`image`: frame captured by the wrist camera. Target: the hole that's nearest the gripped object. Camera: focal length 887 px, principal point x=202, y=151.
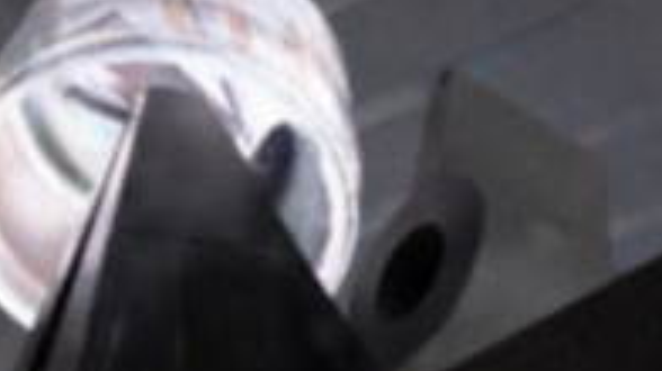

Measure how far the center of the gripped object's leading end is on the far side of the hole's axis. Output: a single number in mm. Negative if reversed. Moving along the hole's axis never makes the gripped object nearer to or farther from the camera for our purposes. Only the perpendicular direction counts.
-9

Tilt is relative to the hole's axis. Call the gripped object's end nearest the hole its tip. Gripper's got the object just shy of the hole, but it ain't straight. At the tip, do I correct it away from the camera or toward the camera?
Toward

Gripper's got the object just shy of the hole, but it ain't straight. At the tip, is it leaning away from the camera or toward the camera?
Away

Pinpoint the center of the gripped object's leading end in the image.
x=290, y=184

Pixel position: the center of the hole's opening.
x=408, y=271

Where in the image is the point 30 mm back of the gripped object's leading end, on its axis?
x=123, y=114

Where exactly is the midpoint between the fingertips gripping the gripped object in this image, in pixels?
x=161, y=102

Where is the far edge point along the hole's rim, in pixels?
x=387, y=259

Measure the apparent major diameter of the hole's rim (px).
108 px

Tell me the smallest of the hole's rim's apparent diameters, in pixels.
51 px

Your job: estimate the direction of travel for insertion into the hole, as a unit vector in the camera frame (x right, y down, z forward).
[0.86, 0.47, 0.21]

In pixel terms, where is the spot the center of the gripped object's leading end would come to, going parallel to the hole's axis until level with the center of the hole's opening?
x=438, y=266
